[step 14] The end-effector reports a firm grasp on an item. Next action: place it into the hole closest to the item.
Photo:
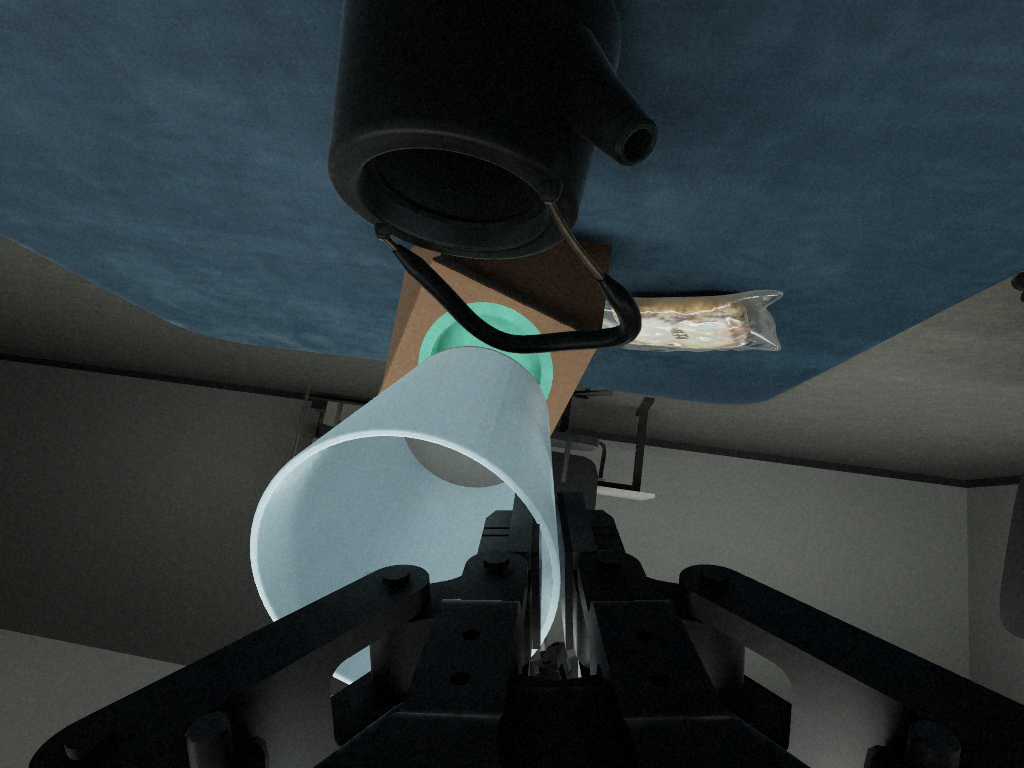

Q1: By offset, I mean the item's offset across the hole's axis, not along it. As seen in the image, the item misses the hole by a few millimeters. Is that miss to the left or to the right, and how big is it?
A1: To the right, 14.6 mm
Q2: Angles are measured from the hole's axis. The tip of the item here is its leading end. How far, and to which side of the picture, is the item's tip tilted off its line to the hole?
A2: 3° to the left
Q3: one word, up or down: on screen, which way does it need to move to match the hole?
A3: down
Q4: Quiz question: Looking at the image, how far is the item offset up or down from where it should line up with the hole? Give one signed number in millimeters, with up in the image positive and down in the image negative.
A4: +5.6 mm
